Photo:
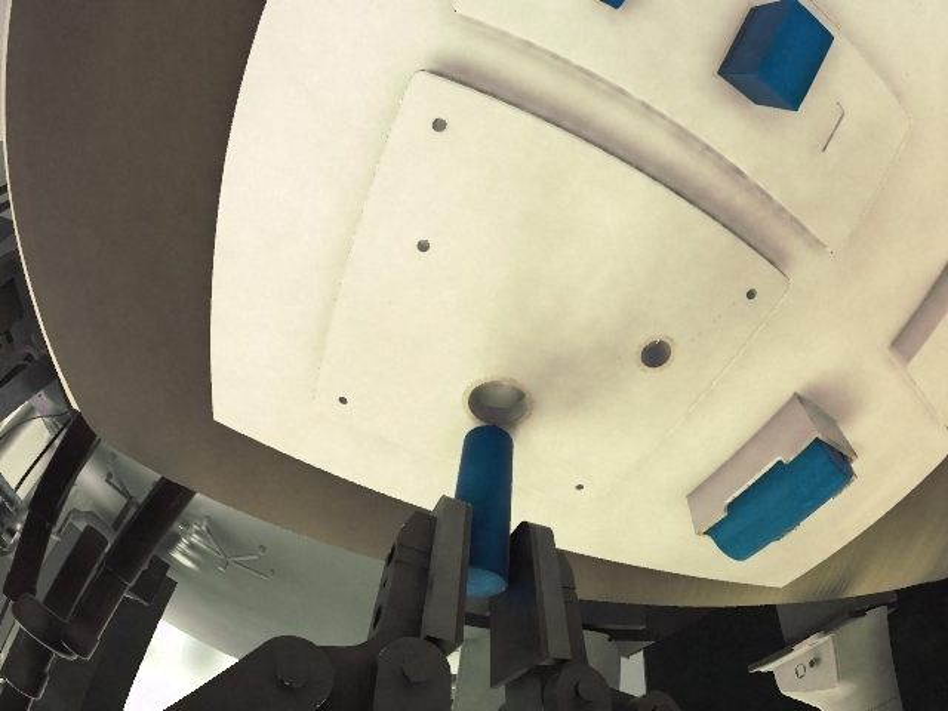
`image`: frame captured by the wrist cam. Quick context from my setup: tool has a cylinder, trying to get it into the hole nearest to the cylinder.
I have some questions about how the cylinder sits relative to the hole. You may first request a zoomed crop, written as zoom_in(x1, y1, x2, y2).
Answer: zoom_in(350, 350, 630, 630)
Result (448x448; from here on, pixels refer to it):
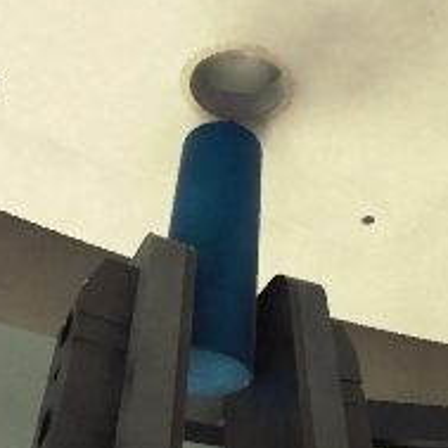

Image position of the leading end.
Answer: (222, 149)

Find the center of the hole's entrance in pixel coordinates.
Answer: (237, 87)

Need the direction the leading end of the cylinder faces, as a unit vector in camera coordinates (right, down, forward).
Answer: [0.09, -0.51, 0.85]

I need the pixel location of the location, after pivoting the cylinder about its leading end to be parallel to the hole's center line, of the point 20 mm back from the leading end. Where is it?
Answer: (213, 232)

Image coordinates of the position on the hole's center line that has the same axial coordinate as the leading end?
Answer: (235, 108)

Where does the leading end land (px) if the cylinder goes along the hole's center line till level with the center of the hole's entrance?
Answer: (224, 129)

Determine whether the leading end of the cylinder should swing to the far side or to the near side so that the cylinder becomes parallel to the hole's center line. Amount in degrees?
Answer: 4 degrees to the near side

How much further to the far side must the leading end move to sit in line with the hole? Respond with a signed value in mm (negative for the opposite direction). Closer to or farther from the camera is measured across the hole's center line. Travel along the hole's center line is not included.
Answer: -11.6

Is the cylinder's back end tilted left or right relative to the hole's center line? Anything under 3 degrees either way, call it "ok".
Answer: ok

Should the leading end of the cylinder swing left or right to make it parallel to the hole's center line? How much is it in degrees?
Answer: 1 degree right
